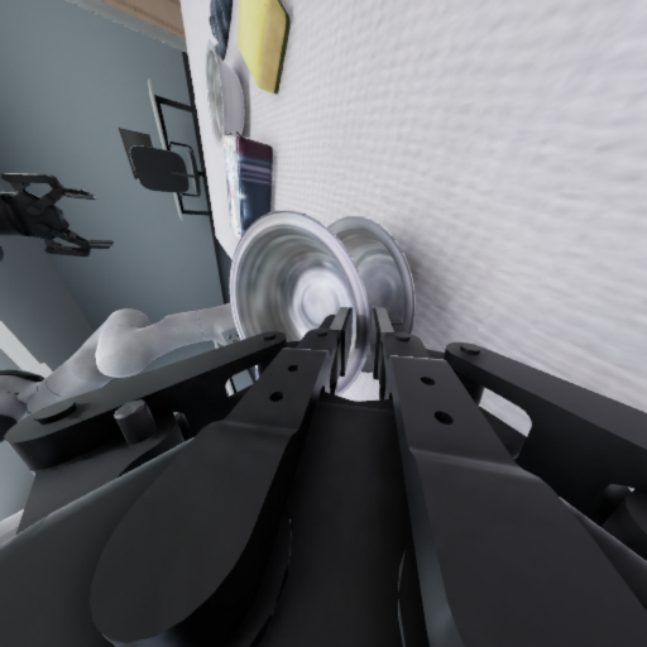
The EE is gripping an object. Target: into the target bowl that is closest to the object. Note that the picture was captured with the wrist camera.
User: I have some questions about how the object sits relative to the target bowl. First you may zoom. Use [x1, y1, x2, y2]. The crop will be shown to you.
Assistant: [170, 210, 450, 490]
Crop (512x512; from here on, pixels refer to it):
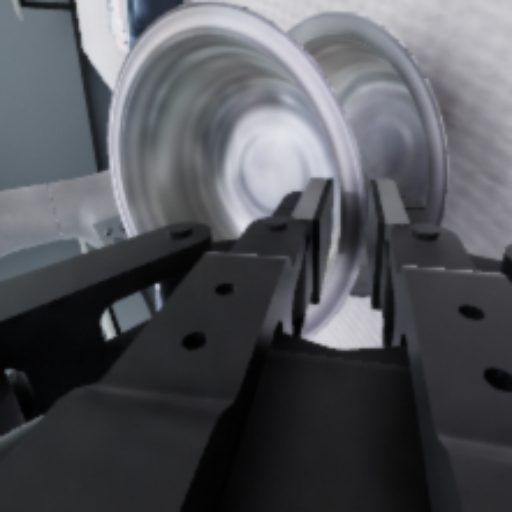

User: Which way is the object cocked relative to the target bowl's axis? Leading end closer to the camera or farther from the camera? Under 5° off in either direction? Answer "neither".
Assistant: Farther

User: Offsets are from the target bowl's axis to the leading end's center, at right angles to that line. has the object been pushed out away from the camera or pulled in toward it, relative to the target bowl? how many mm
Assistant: pushed out away from the camera, 11.9 mm

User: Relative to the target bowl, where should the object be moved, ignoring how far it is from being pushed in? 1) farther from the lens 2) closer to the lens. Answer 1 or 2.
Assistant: 2

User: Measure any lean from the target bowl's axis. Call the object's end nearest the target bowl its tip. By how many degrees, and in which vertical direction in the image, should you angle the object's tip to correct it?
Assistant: 3° down

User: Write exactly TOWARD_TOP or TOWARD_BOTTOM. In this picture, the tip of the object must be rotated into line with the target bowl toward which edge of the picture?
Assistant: TOWARD_BOTTOM

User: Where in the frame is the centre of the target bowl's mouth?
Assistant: [320, 165]

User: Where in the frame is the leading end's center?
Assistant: [273, 175]

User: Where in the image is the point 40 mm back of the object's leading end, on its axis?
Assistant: [213, 192]

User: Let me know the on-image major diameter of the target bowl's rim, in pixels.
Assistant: 253 px

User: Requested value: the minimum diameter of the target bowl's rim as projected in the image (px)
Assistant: 168 px

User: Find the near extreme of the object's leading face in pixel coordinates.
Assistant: [337, 160]

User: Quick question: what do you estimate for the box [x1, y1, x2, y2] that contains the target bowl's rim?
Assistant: [257, 31, 427, 281]

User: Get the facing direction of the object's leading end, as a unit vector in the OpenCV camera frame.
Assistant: [0.59, -0.24, 0.77]

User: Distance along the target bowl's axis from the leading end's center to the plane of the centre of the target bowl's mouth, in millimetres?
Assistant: 19.9 mm

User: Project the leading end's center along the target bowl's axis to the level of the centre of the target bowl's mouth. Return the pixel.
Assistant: [305, 168]
